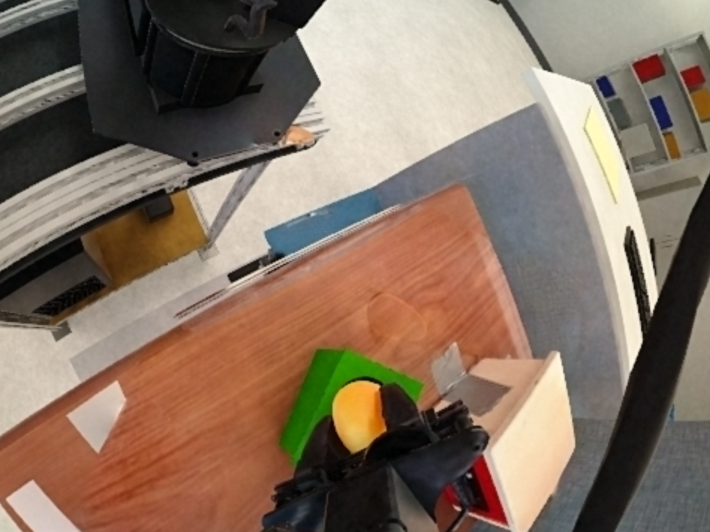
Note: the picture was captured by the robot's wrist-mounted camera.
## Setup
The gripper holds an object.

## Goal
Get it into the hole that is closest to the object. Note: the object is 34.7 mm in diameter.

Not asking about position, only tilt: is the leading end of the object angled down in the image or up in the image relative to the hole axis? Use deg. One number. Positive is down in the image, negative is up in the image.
-19
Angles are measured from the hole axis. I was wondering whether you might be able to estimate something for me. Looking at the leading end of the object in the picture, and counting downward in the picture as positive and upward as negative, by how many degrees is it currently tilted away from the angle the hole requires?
-19°
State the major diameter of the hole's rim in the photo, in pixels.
59
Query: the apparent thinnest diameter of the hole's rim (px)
57
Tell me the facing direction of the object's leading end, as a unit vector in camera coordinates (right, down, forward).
[0.00, -0.06, 1.00]
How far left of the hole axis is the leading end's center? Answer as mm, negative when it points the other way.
+1.8
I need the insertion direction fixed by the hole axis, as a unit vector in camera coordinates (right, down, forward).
[-0.03, 0.27, 0.96]
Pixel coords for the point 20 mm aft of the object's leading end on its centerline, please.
[362, 423]
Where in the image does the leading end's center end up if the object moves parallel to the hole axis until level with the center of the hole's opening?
[362, 406]
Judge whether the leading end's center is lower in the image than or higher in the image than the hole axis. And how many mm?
0.3 mm lower
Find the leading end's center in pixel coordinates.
[362, 407]
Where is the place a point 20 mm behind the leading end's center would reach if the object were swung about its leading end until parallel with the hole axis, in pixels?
[363, 411]
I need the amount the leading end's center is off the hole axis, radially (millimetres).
1.9
